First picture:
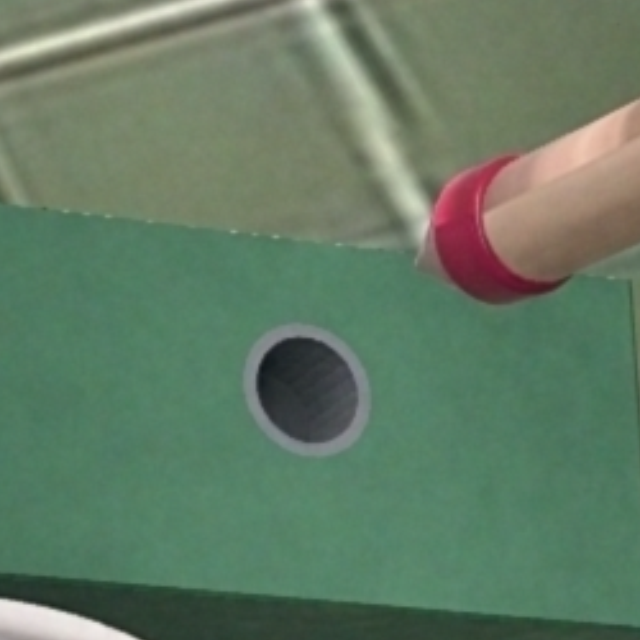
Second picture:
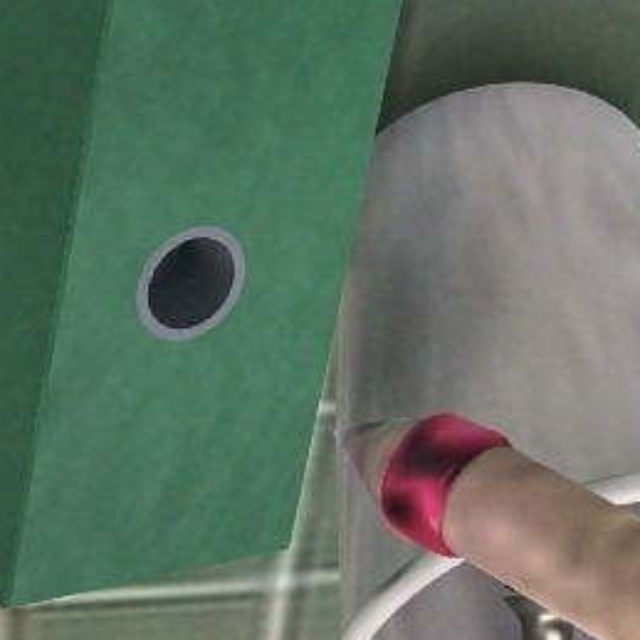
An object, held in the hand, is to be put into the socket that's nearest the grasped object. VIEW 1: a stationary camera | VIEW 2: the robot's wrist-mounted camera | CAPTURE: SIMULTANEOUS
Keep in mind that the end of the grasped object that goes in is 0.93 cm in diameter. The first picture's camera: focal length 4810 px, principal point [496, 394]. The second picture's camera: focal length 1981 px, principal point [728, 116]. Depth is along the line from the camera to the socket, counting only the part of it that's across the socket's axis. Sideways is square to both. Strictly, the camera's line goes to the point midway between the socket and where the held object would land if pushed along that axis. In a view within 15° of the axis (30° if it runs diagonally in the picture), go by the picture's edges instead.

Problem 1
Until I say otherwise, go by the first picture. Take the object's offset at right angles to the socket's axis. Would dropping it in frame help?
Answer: Yes

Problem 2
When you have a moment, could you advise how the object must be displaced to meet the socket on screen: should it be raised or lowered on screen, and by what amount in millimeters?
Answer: Lowered, 3.1 mm

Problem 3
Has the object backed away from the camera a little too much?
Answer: No

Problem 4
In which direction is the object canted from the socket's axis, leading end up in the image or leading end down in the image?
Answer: up

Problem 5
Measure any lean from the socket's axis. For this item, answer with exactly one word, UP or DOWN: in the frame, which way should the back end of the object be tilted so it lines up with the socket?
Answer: UP
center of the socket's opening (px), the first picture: [307, 389]
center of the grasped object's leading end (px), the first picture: [419, 266]
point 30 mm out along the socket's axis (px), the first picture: [454, 284]
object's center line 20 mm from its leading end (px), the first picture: [534, 214]
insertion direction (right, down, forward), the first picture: [-0.46, 0.30, 0.83]
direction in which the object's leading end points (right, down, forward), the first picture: [-0.49, 0.19, 0.85]
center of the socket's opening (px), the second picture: [191, 283]
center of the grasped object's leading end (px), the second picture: [337, 429]
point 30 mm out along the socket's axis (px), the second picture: [361, 402]
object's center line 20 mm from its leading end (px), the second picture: [488, 512]
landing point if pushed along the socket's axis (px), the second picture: [173, 311]
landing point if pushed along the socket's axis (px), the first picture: [277, 370]
